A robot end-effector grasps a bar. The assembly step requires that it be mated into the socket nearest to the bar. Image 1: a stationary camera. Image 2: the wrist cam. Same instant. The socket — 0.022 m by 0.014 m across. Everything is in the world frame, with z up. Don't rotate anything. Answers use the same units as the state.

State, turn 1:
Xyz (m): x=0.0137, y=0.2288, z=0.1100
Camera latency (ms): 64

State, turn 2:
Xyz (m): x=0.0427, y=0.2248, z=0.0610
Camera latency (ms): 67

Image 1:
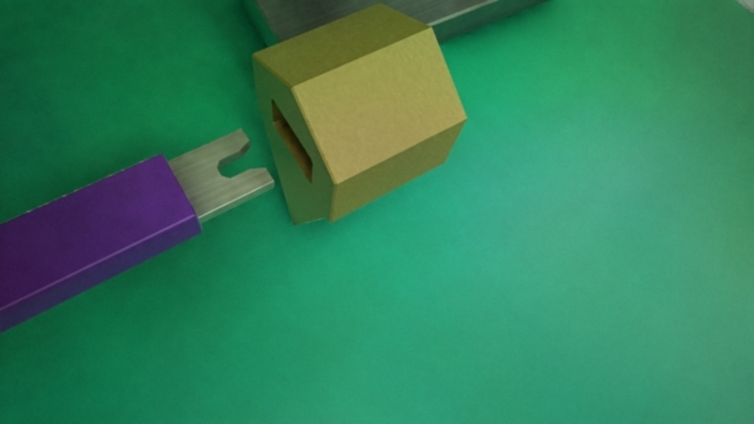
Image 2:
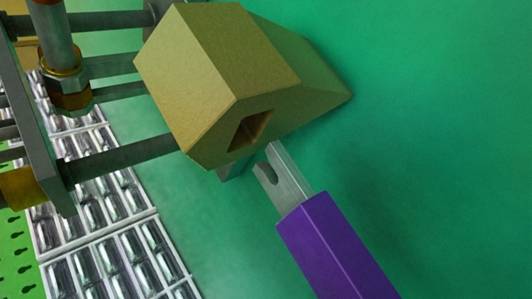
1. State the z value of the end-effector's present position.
0.0610
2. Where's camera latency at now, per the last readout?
67 ms
